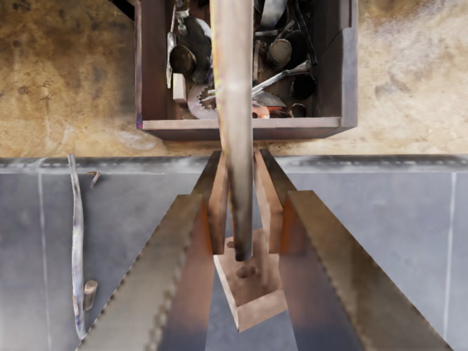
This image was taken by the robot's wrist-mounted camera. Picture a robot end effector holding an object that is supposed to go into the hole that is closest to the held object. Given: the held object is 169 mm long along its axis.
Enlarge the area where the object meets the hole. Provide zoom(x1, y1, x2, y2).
zoom(190, 180, 290, 280)
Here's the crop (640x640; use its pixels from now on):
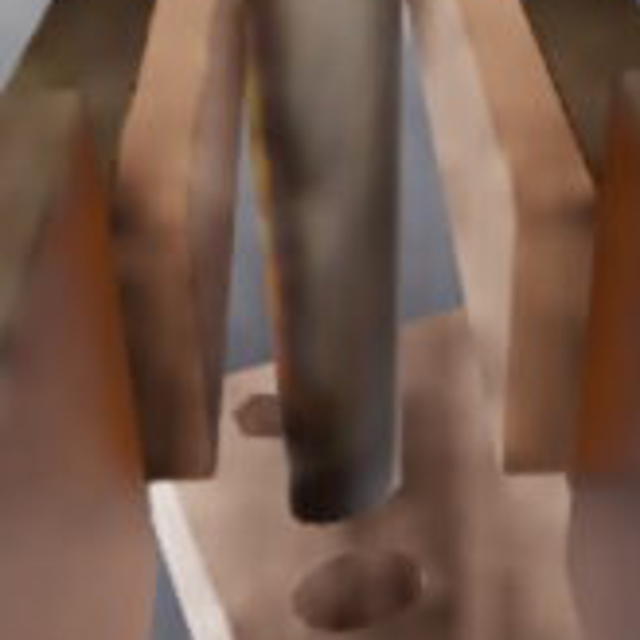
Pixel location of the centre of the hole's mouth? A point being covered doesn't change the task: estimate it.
(358, 588)
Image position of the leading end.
(345, 504)
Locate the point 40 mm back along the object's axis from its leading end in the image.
(332, 133)
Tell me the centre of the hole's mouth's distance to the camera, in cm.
12.2 cm
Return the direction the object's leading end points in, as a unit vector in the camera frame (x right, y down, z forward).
[0.05, 0.92, 0.39]
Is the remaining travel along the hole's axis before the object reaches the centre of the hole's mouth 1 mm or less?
No
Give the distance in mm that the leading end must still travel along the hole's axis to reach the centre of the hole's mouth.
10.2 mm
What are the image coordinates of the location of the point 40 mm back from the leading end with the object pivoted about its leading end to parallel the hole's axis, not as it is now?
(328, 117)
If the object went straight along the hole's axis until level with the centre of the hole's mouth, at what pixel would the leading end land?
(348, 587)
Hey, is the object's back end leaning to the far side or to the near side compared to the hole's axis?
Near side
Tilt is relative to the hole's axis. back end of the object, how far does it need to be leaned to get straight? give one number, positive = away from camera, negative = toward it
+4°
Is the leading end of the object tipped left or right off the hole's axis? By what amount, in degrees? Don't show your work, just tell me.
0 deg
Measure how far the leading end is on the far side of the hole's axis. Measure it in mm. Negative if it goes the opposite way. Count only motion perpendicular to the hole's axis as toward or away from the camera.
0.1
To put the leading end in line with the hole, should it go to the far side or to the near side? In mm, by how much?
Near side, 0.1 mm
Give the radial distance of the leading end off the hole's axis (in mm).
1.0 mm
